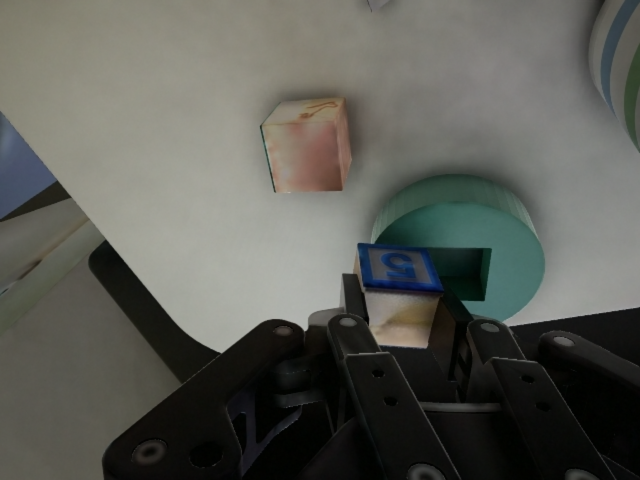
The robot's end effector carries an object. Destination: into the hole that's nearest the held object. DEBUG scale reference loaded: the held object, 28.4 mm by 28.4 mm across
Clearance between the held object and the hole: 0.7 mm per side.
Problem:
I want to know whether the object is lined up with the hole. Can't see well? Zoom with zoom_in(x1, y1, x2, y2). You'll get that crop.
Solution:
zoom_in(170, 80, 530, 440)
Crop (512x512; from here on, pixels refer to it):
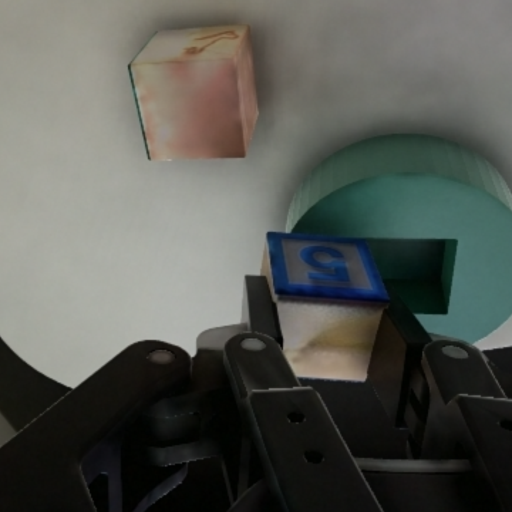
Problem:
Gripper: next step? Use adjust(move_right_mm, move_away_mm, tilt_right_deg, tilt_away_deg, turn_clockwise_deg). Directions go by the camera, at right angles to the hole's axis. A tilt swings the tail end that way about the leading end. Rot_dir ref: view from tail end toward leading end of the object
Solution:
adjust(27.2, 9.4, -11, 3, -12)
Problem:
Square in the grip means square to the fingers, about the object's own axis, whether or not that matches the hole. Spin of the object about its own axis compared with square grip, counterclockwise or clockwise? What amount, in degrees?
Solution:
clockwise, 2°
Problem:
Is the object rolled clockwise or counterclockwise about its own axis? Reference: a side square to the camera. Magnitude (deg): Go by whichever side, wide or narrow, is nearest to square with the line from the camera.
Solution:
clockwise, 20°
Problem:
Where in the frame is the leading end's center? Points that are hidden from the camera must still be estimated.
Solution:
[307, 274]
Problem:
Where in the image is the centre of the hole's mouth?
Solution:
[400, 277]
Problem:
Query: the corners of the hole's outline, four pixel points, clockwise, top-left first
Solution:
[351, 237], [458, 239], [447, 315], [350, 311]
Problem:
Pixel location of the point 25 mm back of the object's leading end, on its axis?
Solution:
[320, 331]
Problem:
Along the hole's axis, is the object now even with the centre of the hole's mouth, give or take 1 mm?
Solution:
no
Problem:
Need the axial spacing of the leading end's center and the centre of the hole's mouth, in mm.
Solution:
10 mm
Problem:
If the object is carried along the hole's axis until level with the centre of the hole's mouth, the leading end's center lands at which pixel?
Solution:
[309, 253]
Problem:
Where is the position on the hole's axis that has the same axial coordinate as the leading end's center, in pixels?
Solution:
[403, 300]
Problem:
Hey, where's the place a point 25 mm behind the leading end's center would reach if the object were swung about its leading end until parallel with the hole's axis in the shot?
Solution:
[302, 335]
